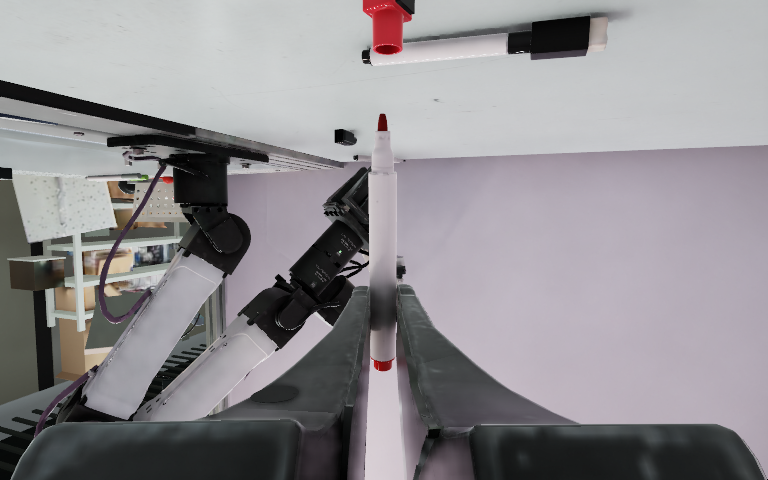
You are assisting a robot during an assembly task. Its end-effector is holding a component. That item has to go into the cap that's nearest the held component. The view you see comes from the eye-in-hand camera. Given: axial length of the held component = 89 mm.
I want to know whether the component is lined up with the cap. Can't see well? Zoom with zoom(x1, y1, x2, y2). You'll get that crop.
zoom(270, 20, 470, 220)
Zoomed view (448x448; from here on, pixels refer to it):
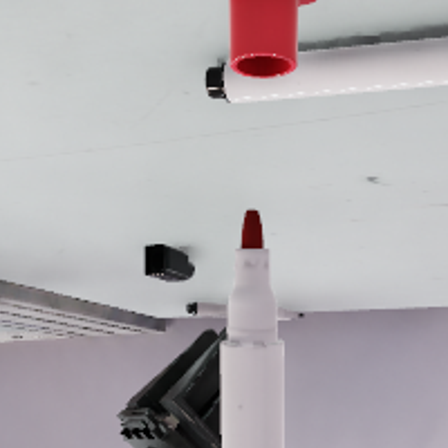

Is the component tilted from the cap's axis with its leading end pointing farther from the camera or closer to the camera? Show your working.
If it were straight, the component would be seen about 78° from end-on
It's seen about 90° from end-on
Its tail end leans 90 - 78 = 12° farther from the camera, so its leading end points closer to the camera
Answer: Closer

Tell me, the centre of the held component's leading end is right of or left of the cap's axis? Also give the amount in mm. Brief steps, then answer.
Leading end at (252, 209), cap at (263, 66)
Gap along the axis ≈ 19.1 mm
Pushed straight in, it lands at (252, 66)
Its miss has a component of 11.0 px left
Scale that way ≈ 7.34 px/mm
Offset = 11.0 / 7.34 = 1.5 mm
Answer: 1.5 mm left
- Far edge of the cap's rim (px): (263, 76)
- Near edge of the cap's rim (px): (263, 55)
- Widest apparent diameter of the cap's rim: 54 px
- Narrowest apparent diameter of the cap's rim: 20 px
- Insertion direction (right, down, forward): [0.00, -1.00, -0.07]
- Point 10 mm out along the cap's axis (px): (263, 141)
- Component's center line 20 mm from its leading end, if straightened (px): (251, 355)
